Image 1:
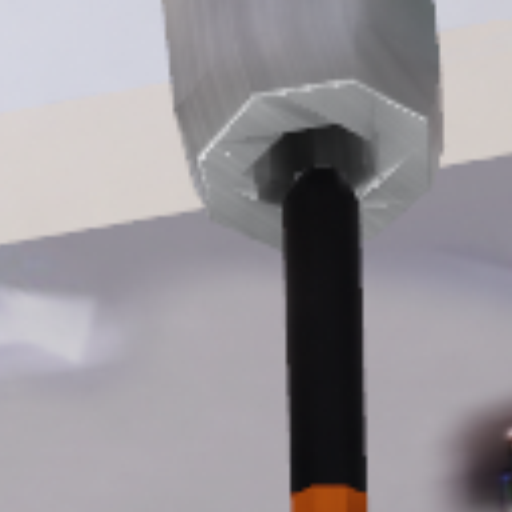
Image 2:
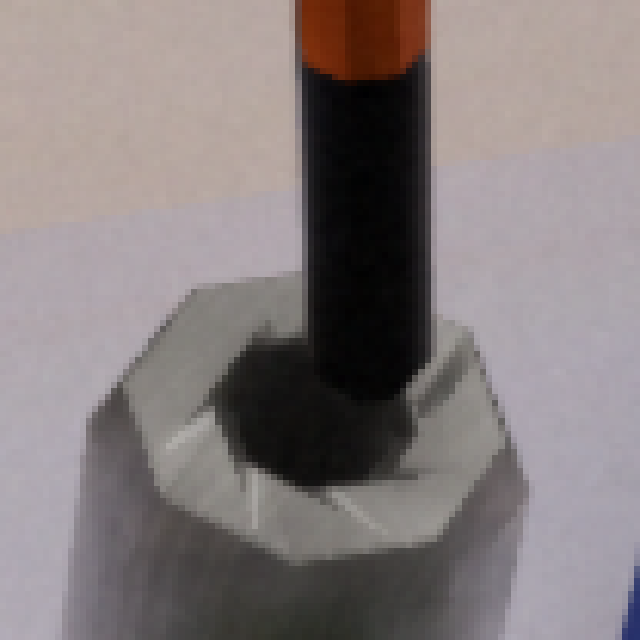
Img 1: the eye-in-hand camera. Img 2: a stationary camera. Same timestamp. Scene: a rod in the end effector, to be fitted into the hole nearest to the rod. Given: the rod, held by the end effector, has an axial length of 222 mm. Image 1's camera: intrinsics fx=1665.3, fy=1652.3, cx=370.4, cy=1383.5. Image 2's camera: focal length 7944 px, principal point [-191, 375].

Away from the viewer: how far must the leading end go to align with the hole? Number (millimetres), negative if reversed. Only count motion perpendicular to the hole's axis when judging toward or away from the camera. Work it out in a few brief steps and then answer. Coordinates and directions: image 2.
Image 2: leading end at [370, 382], hole at [316, 411]
Image 1: leading end at [320, 176], hole at [317, 173]
Let g be the gap along the axis, d the offset away from image 2's camera, and s the offset to the right in image 2
s ≈ 2.7 mm
In image 2 it looks 2.1 mm out along the axis: 0.65 g + 0.76 d = 2.1
In image 1 it looks 0.3 mm out along the axis: 0.82 g - 0.21 d - 0.53 s = 0.3
Solving: g = 2.3 mm, d = 0.8 mm
=> -0.8

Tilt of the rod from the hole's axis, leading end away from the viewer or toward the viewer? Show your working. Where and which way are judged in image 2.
If it were straight, the rod would be seen about 41° from end-on
It's seen about 44° from end-on
Its back end leans 44 - 41 = 3° away from the viewer, so its leading end points toward the viewer
=> toward

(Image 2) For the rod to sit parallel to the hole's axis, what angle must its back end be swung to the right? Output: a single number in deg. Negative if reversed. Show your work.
Leading end at [370, 382]
20 mm back along its center line: [364, 134]
If it were straight, that would be at [410, 150]
The difference has a component of 48.5 px to the left
At about 18.05 px/mm, that's 48.5 / 18.05 = 2.7 mm
Its back end leans asin(2.7 / 20) = 8° that way, so its leading end points to the right
=> 8
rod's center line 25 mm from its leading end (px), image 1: [327, 470]
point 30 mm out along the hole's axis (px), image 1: [352, 500]
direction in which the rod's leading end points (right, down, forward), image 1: [-0.02, -0.99, -0.14]
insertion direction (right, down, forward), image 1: [-0.11, -0.99, -0.02]
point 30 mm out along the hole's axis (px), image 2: [375, 59]
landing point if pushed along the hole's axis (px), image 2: [365, 408]
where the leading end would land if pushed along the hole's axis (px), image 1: [317, 150]

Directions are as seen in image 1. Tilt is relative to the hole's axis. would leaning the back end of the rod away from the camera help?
no

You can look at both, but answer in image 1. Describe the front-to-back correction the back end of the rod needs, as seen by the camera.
Leaning toward the camera
